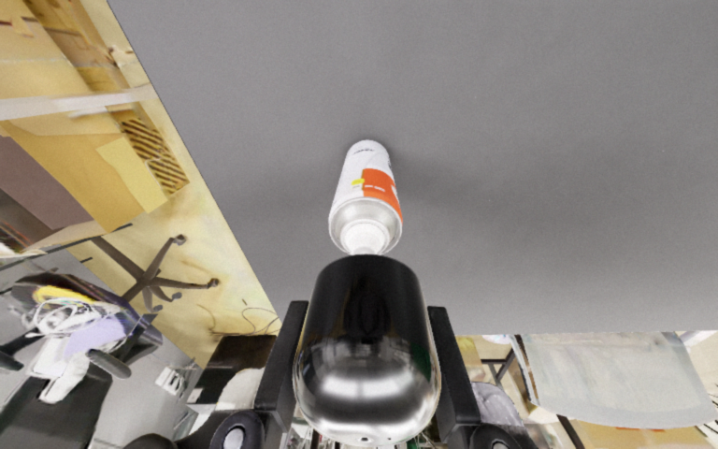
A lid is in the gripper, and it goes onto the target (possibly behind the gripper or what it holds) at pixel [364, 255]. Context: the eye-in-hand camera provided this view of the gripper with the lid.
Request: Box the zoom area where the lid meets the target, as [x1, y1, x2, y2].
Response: [270, 230, 470, 430]
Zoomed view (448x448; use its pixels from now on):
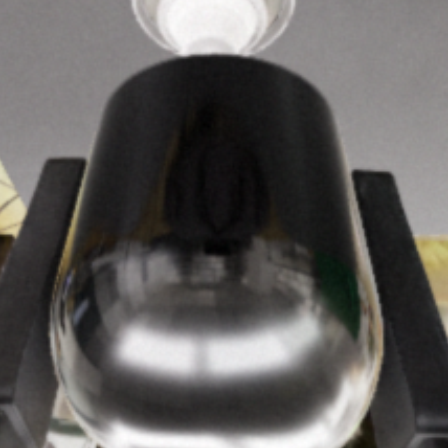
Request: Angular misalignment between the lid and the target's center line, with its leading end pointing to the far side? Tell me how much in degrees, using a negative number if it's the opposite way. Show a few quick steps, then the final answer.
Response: If it were straight, the lid would be seen about 52° from end-on
It's seen about 52° from end-on
Its rear end leans 52 - 52 = 0°
Final answer: 0
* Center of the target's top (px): (210, 55)
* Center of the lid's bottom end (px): (217, 141)
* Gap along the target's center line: 26.9 mm
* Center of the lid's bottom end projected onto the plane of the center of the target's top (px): (218, 57)
